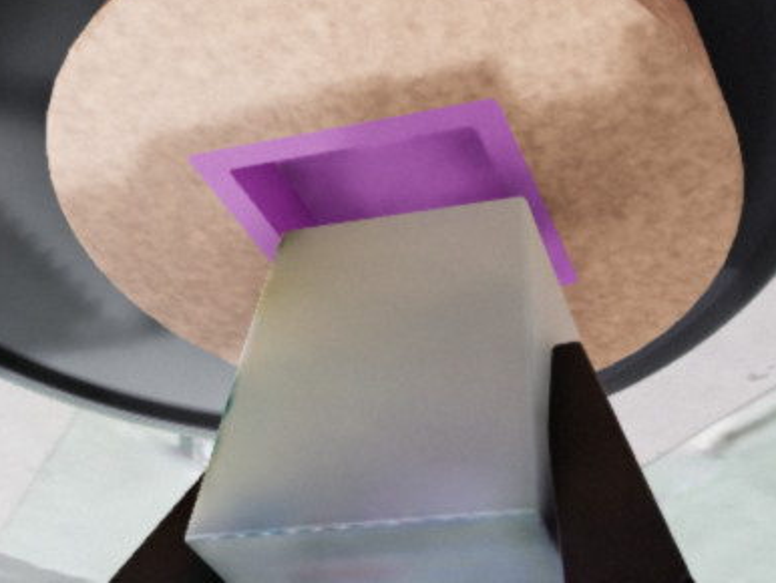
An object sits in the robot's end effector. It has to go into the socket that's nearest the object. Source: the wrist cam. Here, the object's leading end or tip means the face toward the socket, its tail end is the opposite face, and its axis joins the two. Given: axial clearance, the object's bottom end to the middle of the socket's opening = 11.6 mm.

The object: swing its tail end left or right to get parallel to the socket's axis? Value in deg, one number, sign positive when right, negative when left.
1
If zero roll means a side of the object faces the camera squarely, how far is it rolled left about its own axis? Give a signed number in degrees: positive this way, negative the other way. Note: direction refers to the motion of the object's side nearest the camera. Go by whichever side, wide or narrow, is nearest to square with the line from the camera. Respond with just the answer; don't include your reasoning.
21
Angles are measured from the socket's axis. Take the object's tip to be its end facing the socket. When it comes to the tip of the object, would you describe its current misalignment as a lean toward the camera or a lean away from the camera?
Away
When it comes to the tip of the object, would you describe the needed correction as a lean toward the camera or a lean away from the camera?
Toward
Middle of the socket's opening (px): (392, 222)
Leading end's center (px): (436, 285)
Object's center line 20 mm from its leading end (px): (425, 407)
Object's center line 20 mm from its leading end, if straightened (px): (426, 413)
